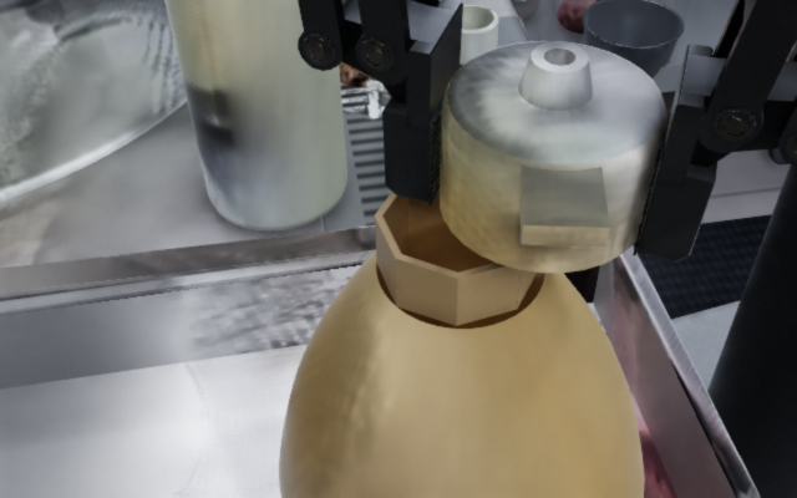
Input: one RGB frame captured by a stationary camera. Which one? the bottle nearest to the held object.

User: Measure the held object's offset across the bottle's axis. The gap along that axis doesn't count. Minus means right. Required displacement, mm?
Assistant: 15 mm
